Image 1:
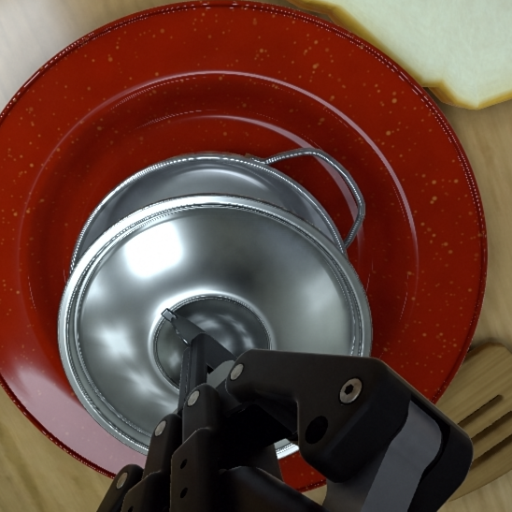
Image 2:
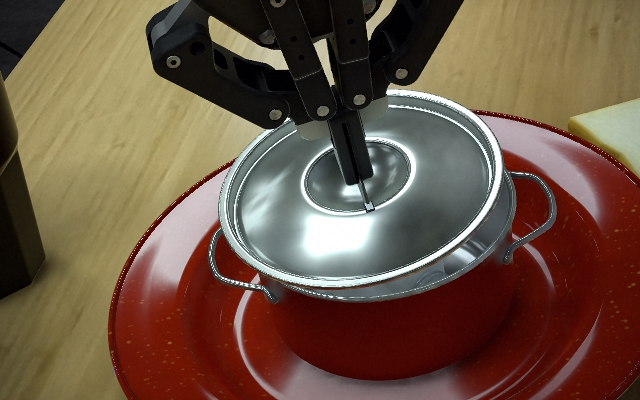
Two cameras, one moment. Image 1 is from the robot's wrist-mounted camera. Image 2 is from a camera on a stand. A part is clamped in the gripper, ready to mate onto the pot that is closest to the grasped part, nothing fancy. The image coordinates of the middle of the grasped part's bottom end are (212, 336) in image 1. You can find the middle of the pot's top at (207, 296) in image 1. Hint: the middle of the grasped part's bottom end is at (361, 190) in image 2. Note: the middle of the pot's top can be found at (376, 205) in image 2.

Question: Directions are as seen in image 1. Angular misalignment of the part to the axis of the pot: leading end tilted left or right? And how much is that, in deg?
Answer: 0°
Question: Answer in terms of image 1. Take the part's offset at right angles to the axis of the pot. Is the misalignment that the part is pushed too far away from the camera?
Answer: Yes
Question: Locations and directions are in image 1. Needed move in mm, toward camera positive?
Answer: 10.5 mm
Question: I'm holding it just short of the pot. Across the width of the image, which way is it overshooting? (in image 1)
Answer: To the right.
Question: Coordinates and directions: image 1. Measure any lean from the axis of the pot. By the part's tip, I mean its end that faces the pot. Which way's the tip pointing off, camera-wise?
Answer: Toward the camera.
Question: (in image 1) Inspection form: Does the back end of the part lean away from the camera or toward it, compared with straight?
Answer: The back end leans 5° away from the camera.
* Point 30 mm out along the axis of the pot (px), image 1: (206, 326)
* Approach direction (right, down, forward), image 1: [0.06, -0.23, 0.97]
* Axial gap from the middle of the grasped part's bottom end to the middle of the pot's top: 16.5 mm
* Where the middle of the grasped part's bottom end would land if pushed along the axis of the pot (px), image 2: (366, 220)
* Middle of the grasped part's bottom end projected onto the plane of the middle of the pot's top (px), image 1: (212, 319)
